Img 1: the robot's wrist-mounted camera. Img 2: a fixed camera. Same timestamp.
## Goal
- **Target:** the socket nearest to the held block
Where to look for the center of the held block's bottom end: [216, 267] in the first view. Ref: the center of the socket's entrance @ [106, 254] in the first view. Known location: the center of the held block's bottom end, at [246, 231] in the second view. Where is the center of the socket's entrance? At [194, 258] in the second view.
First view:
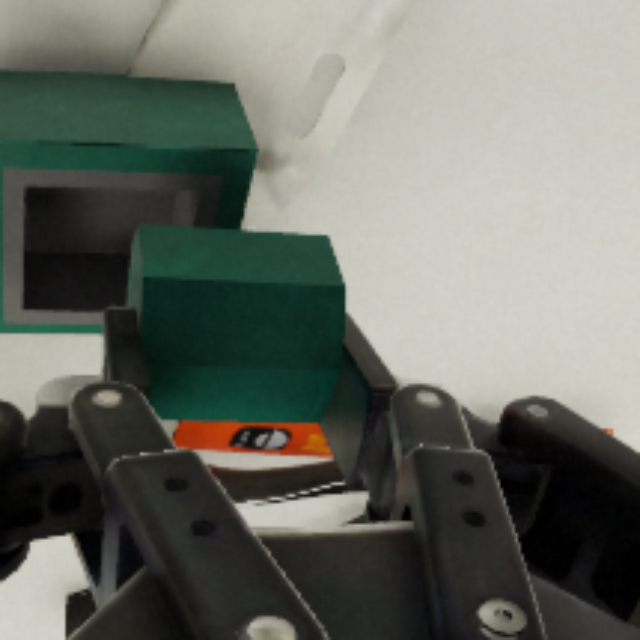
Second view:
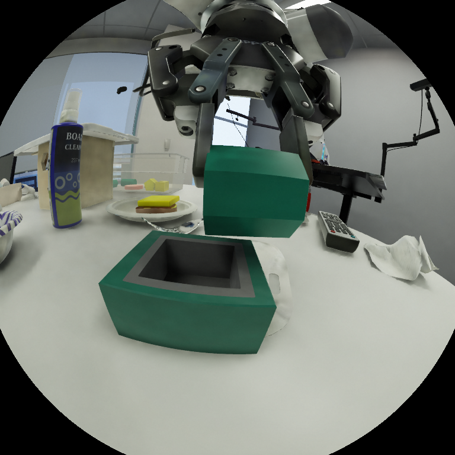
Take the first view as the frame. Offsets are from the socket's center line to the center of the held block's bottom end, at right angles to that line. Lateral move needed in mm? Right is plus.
-25.4 mm
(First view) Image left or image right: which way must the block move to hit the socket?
Image left
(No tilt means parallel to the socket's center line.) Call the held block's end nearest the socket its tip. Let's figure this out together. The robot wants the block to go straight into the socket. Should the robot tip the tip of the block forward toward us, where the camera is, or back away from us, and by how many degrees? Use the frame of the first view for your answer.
Forward toward us, 2.3 degrees.
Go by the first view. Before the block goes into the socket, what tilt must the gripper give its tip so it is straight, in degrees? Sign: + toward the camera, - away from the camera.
+2.3°
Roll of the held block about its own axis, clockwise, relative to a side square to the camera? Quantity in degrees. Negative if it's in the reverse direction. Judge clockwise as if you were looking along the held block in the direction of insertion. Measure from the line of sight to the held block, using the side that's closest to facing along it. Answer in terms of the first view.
16.1
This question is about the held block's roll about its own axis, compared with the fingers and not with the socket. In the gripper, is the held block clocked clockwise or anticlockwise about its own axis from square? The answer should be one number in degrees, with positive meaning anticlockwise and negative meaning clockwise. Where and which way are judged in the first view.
-1.0
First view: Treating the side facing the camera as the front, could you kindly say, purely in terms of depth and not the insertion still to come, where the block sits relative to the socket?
In front of it
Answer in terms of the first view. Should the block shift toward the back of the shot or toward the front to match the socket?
Toward the back
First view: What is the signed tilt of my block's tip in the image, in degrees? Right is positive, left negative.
2.7°
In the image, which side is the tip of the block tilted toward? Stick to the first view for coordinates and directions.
Right
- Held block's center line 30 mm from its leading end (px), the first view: [231, 362]
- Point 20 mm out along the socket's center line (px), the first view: [111, 311]
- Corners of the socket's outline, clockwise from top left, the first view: [24, 186], [199, 191], [176, 313], [22, 310]
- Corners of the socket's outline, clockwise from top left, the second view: [166, 238], [234, 245], [240, 288], [137, 276]
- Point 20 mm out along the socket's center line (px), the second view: [196, 218]
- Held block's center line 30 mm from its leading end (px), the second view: [251, 169]
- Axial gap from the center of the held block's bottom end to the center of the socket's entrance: 13.5 mm
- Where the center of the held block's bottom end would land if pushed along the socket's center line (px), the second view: [242, 255]
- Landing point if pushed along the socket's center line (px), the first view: [207, 230]
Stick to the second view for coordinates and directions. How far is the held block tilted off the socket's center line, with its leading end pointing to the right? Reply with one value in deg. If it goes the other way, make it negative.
3.2
